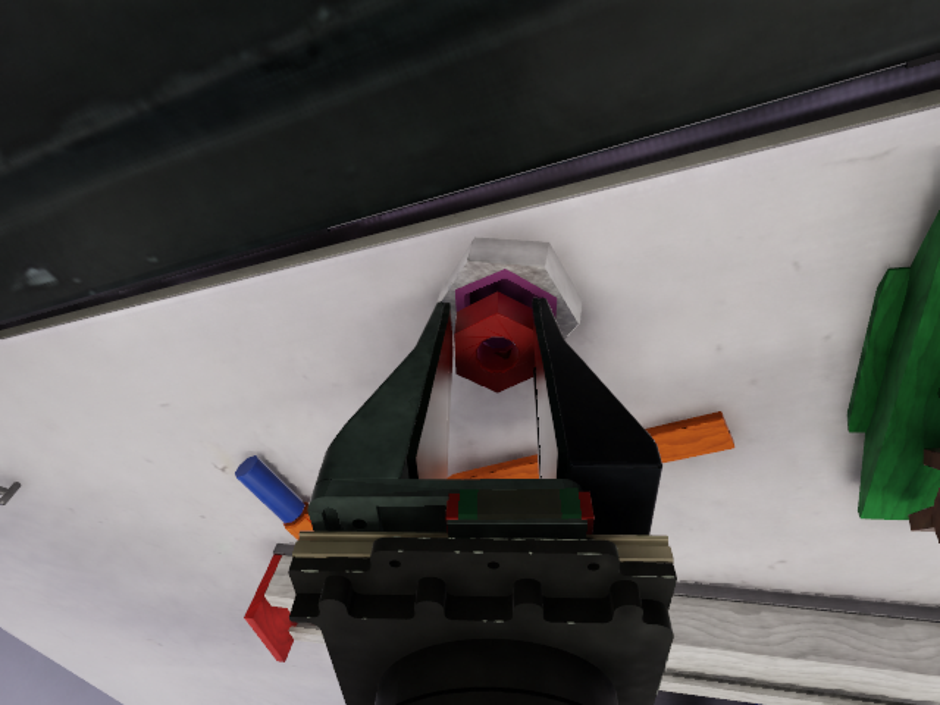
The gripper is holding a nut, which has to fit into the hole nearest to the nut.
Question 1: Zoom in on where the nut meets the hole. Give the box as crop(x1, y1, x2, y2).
crop(410, 230, 590, 410)
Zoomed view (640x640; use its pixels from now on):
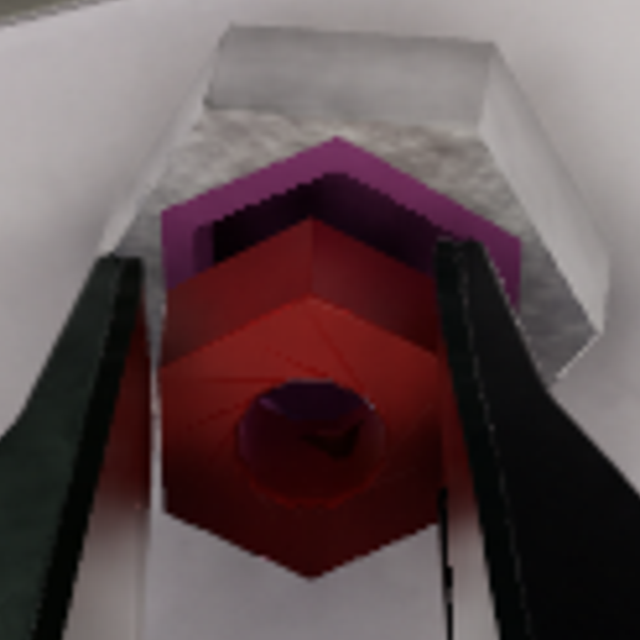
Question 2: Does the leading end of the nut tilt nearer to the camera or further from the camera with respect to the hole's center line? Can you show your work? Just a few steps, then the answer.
Leading end at (311, 361)
10 mm back along its center line: (311, 419)
If it were straight, that would be at (295, 428)
The difference has a component of 10.5 px nearer to the camera
At about 8.04 px/mm, that's 10.5 / 8.04 = 1.3 mm
Its tail end leans asin(1.3 / 10) = 7° that way, so its leading end points further from the camera
So: further
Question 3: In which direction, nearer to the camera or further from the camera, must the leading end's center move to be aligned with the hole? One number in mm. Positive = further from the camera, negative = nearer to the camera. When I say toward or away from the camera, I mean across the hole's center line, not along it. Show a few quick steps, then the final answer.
Leading end at (311, 361), hole at (338, 310)
Gap along the axis ≈ 5.5 mm
Pushed straight in, it lands at (319, 326)
Its miss has a component of 20.7 px further from the camera
Scale that way ≈ 7.97 px/mm
Offset = 20.7 / 7.97 = 2.6 mm
So: -2.6
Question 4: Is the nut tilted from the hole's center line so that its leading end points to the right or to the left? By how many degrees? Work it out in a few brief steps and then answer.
Leading end at (311, 361)
10 mm back along its center line: (311, 419)
If it were straight, that would be at (295, 428)
The difference has a component of 13.4 px to the right
At about 10.65 px/mm, that's 13.4 / 10.65 = 1.3 mm
Its tail end leans asin(1.3 / 10) = 7° that way, so its leading end points to the left
So: left, 7°
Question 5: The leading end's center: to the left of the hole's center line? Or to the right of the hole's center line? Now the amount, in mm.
left, 1.4 mm
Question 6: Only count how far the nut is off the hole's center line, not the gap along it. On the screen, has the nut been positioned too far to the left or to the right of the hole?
It has been positioned too far to the left.
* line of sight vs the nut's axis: 33°
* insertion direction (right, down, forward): [0.18, -0.65, 0.74]
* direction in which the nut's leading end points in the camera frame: [0.04, -0.57, 0.82]
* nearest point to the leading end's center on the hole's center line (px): (330, 344)
